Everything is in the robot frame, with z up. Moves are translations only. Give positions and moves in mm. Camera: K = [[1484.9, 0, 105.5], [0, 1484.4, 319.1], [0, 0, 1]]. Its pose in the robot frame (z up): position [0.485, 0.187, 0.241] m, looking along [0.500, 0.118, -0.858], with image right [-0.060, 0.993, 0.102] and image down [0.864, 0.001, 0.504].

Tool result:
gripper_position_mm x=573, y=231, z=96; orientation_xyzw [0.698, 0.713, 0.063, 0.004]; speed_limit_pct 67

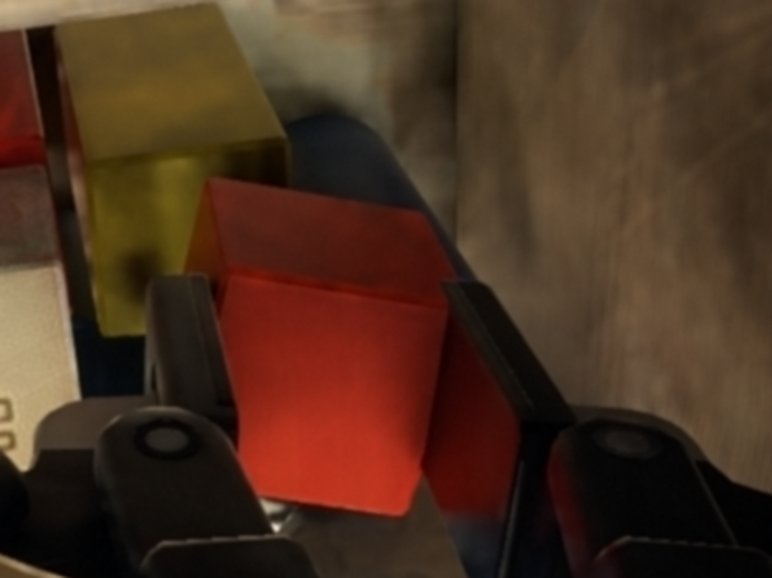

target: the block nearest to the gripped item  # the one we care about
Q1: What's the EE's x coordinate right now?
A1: 573

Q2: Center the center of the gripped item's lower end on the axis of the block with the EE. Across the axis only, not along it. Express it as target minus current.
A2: x=1, y=-10, z=0

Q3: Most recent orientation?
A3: [0.698, 0.713, 0.063, 0.004]

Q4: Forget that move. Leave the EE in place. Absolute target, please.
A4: x=573, y=231, z=96
